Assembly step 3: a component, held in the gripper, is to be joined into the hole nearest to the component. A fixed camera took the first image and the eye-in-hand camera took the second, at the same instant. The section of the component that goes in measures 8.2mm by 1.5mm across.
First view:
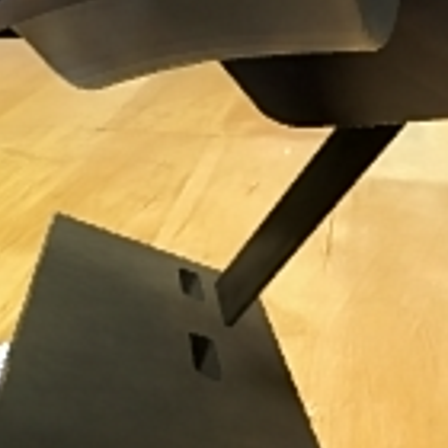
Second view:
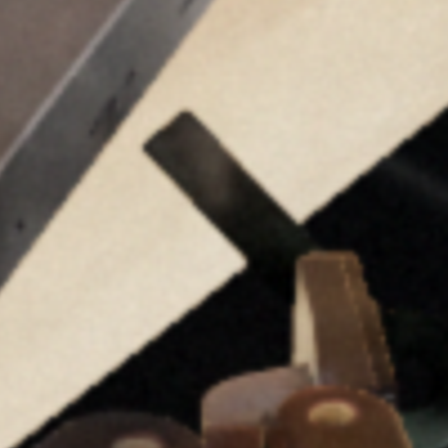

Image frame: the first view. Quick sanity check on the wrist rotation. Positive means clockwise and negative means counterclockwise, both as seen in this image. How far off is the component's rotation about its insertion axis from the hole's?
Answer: -12°
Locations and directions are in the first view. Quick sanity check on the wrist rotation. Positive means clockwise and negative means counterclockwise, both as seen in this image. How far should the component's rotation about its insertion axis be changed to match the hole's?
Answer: 12°
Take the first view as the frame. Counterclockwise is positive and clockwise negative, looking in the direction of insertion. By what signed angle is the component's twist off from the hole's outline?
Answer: +12°
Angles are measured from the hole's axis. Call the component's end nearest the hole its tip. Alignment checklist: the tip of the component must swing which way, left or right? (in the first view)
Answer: right
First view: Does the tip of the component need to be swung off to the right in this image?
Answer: Yes.
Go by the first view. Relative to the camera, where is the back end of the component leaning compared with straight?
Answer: Toward the camera
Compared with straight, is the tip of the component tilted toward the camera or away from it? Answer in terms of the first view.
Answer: The tip is tilted 10° away from the camera.
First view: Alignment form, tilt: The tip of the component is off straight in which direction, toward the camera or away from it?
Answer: The tip is off straight by 10° away from the camera.
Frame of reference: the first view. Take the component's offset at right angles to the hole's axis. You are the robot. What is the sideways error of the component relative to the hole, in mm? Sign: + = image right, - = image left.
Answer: -1.1 mm
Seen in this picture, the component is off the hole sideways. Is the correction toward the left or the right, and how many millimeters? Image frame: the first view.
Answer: Toward the right, 1.1 mm
